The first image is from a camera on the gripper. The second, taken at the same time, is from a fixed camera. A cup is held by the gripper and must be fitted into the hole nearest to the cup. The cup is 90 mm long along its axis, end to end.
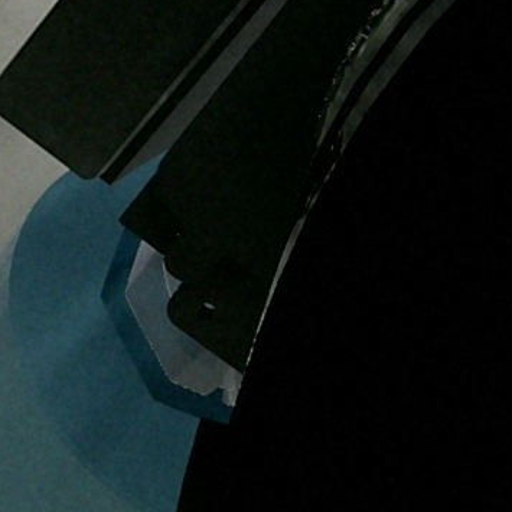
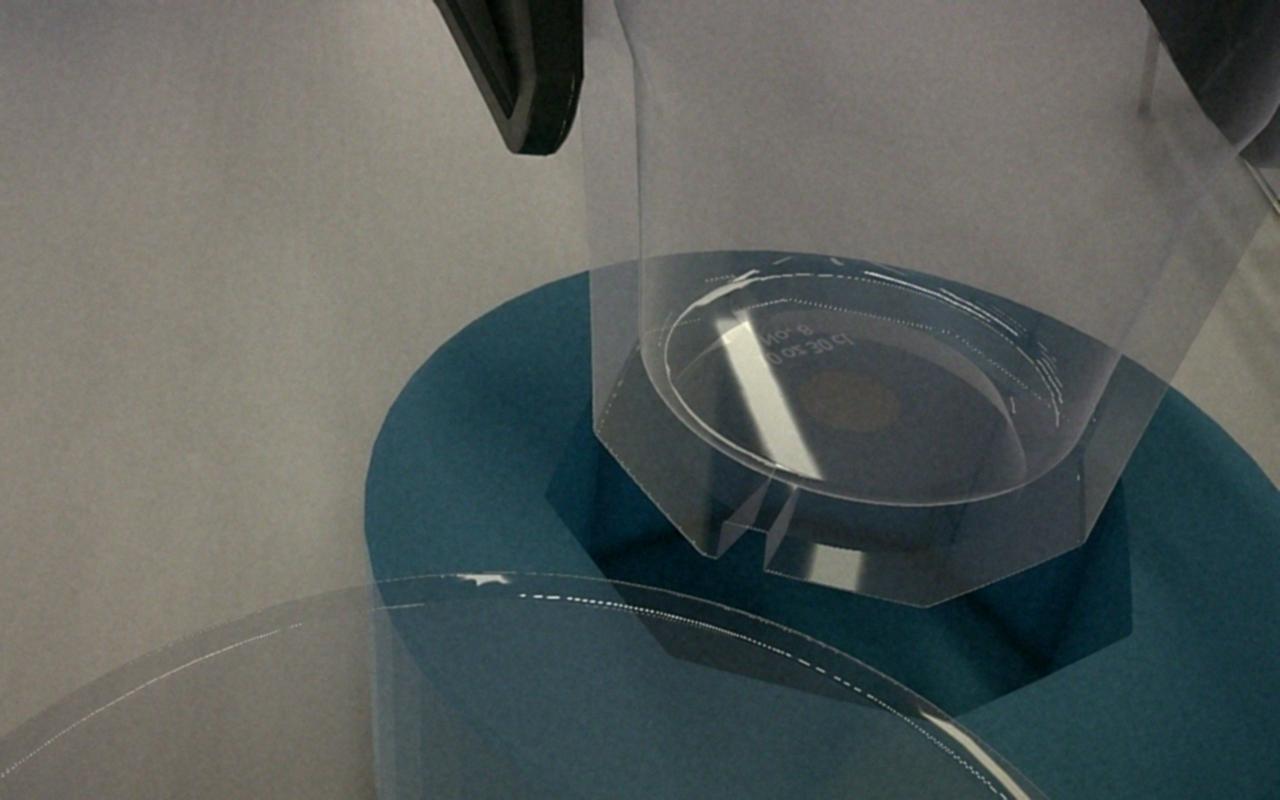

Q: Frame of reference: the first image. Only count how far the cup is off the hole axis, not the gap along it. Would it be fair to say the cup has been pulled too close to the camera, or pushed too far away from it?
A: pulled
